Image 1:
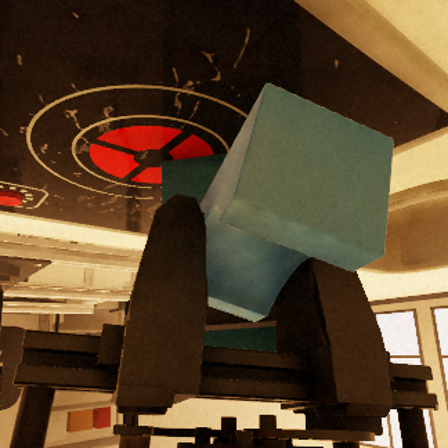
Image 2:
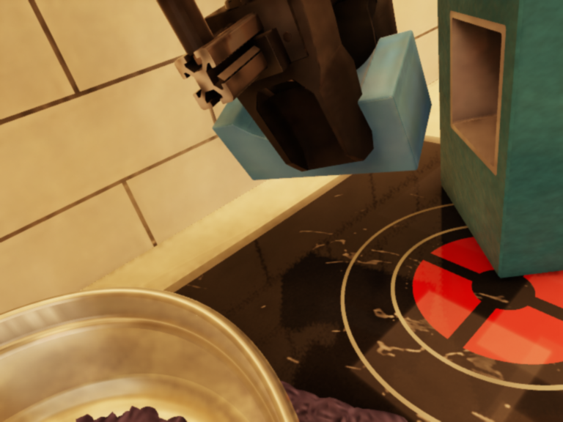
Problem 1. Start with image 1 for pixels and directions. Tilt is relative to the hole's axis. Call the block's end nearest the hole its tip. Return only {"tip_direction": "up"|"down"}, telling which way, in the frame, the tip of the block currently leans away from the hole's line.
{"tip_direction": "down"}
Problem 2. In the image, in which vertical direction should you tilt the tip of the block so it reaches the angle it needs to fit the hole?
Up
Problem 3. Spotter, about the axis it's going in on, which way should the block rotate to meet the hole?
Counterclockwise
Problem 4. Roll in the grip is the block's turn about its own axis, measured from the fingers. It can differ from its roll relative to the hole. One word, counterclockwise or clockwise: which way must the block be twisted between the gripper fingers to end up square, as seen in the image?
counterclockwise
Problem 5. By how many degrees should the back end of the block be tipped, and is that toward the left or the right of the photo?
25°, toward the left.
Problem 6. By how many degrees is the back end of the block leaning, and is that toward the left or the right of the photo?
25°, toward the right.
